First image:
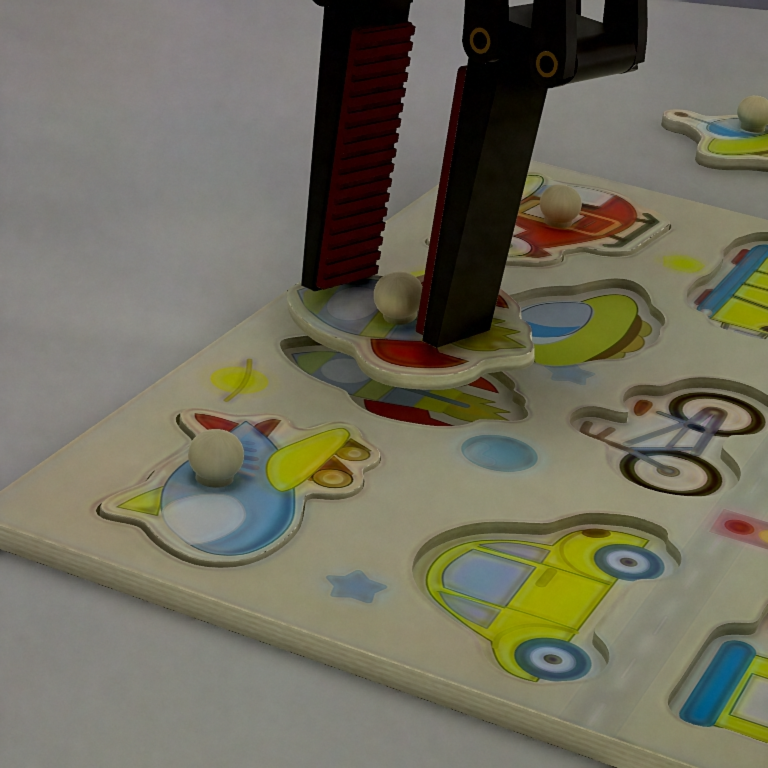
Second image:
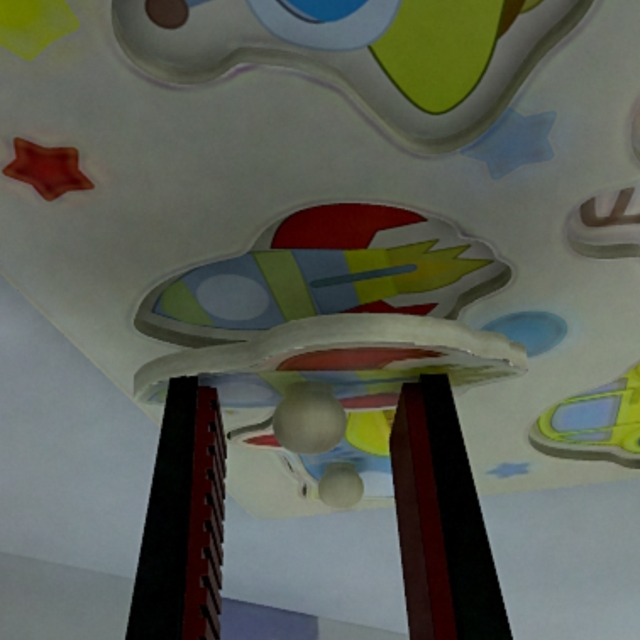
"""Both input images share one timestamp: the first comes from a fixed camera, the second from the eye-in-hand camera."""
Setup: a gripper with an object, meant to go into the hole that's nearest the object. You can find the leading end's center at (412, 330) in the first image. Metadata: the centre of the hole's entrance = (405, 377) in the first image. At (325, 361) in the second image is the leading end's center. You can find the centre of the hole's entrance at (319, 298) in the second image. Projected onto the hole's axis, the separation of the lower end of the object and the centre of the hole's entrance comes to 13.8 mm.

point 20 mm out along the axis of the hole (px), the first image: (413, 308)
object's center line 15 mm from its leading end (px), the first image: (409, 283)
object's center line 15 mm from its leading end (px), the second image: (327, 444)
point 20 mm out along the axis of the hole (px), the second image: (323, 391)
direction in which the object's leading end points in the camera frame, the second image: [-0.03, -0.97, 0.26]
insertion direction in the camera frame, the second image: [-0.05, -0.87, 0.49]
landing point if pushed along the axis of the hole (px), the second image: (322, 298)
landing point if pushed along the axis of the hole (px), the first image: (407, 377)
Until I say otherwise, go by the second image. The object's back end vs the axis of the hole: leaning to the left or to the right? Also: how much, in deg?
left, 1 degree
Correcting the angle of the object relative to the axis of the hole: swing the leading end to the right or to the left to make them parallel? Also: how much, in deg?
left, 1 degree
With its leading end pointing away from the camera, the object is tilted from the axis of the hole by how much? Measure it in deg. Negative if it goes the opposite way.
-14
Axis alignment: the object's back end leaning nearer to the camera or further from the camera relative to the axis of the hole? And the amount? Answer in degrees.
further, 14 degrees
